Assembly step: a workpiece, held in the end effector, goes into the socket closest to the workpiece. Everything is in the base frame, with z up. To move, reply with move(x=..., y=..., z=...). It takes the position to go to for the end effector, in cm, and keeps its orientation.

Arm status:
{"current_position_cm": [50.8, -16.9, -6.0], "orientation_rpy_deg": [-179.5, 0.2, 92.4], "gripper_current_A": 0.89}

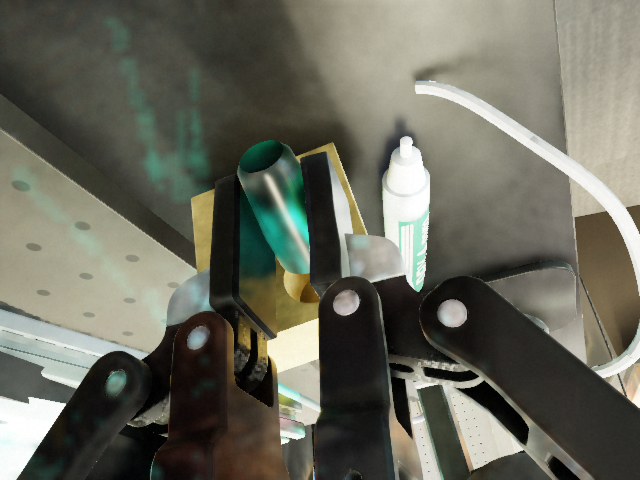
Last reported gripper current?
0.89 A
